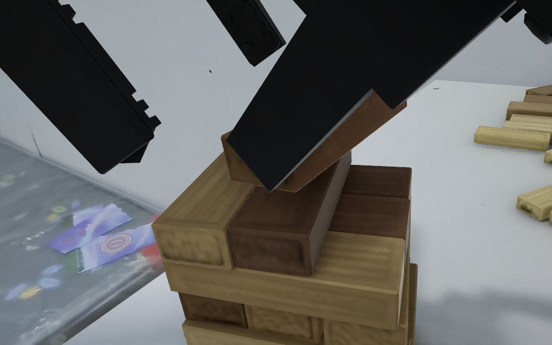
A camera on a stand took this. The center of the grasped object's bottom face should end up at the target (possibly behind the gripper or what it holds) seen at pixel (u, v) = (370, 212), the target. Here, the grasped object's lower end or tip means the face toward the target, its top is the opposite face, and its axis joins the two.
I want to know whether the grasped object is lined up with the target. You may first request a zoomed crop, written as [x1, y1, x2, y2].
[150, 30, 450, 330]
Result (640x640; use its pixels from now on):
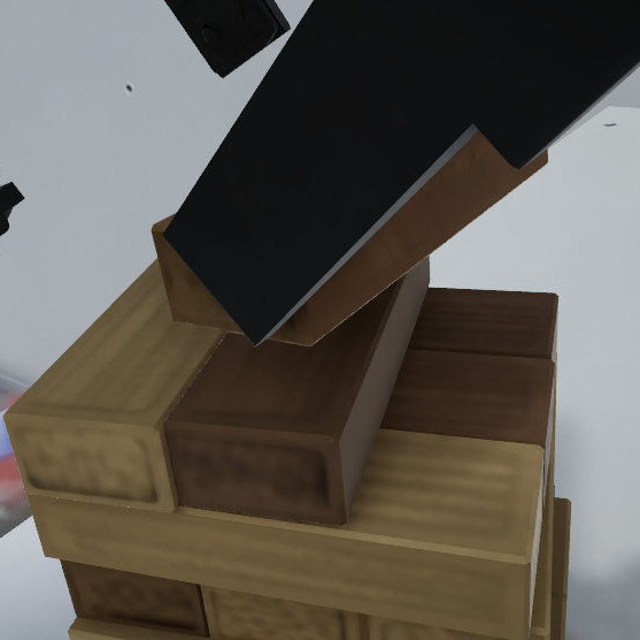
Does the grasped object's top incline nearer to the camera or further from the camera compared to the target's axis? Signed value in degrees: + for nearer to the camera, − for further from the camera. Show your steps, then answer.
If it were straight, the grasped object would be seen about 67° from end-on
It's seen about 70° from end-on
Its top leans 70 - 67 = 3° further from the camera, so its lower end points nearer to the camera
Answer: -3
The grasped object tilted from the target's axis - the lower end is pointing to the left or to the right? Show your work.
Lower end at (383, 234)
10 mm back along its center line: (374, 166)
If it were straight, that would be at (379, 167)
The difference has a component of 5.4 px to the left
At about 7.28 px/mm, that's 5.4 / 7.28 = 0.7 mm
Its top leans asin(0.7 / 10) = 4° that way, so its lower end points to the right
Answer: Right
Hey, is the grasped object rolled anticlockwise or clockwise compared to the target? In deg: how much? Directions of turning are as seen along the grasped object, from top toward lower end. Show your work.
Across its lower end, its midline runs from (321, 229) to (453, 240)
Matched to the target, that would run from (310, 238) to (461, 230)
So it's rolled about 19° clockwise
Answer: 19 degrees clockwise
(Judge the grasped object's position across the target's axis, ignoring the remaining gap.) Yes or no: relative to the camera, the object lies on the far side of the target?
Yes
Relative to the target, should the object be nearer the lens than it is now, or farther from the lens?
Nearer
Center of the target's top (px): (469, 389)
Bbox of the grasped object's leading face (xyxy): [170, 162, 550, 350]
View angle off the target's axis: 57 degrees
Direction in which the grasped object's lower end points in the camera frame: [0.18, 0.90, 0.39]
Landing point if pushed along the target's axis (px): (391, 365)
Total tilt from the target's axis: 5 degrees
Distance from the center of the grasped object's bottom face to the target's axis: 13.5 mm
